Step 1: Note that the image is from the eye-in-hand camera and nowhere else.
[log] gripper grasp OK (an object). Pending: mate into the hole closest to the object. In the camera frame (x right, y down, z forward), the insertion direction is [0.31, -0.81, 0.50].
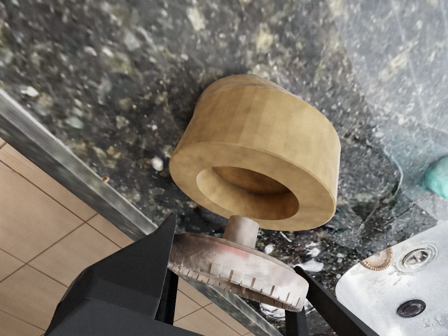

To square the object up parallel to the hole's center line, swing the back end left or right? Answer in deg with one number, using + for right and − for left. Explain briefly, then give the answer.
Leading end at [244, 221]
30 mm back along its center line: [230, 271]
If it were straight, that would be at [230, 270]
The difference has a component of 0.3 px right
At about 1.8 px/mm, that's 0.3 / 1.8 = 0.2 mm
Its back end leans asin(0.2 / 30) = 0° that way
Answer: 0
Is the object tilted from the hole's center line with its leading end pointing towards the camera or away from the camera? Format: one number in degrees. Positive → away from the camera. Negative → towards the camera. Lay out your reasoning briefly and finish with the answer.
If it were straight, the object would be seen about 71° from end-on
It's seen about 72° from end-on
Its back end leans 72 - 71 = 1° away from the camera, so its leading end points towards the camera
Answer: -1
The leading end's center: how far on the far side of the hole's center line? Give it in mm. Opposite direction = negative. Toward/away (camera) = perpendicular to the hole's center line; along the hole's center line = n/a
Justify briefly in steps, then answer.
Leading end at [244, 221], hole at [245, 196]
Gap along the axis ≈ 20.6 mm
Pushed straight in, it lands at [252, 193]
Its miss has a component of 5.7 px towards the camera
Scale that way ≈ 0.63 px/mm
Offset = 5.7 / 0.63 = 9.0 mm
Answer: -9.0
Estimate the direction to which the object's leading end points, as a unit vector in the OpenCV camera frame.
[0.30, -0.82, 0.48]
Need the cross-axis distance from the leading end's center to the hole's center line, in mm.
9.8 mm
